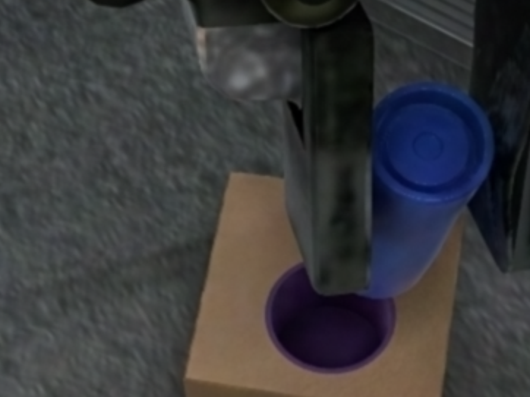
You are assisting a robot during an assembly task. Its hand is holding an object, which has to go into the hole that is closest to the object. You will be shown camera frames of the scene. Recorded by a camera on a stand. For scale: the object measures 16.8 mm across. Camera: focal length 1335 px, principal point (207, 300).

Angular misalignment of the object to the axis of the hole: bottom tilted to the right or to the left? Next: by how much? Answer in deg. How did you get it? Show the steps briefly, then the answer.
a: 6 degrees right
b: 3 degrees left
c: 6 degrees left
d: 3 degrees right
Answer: Bottom at (376, 246)
30 mm back along its center line: (409, 181)
If it were straight, that would be at (387, 138)
The difference has a component of 24.7 px to the right
At about 7.55 px/mm, that's 24.7 / 7.55 = 3.3 mm
Its tail end leans asin(3.3 / 30) = 6° that way, so its bottom points to the left
Answer: c
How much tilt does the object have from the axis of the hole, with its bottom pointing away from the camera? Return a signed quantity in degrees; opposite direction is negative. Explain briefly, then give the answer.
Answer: Bottom at (376, 246)
30 mm back along its center line: (409, 181)
If it were straight, that would be at (387, 138)
The difference has a component of 38.1 px nearer to the camera
At about 6.33 px/mm, that's 38.1 / 6.33 = 6.0 mm
Its tail end leans asin(6.0 / 30) = 12° that way, so its bottom points further from the camera
Answer: 12
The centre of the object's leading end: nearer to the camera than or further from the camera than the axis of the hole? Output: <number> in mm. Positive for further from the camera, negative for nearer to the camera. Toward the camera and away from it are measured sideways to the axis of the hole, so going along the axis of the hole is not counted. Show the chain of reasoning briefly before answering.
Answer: Bottom at (376, 246), hole at (330, 314)
Gap along the axis ≈ 14.1 mm
Pushed straight in, it lands at (371, 288)
Its miss has a component of 28.4 px further from the camera
Scale that way ≈ 5.47 px/mm
Offset = 28.4 / 5.47 = 5.2 mm
Answer: 5.2
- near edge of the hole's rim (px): (325, 368)
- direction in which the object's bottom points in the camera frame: [-0.03, 0.25, 0.97]
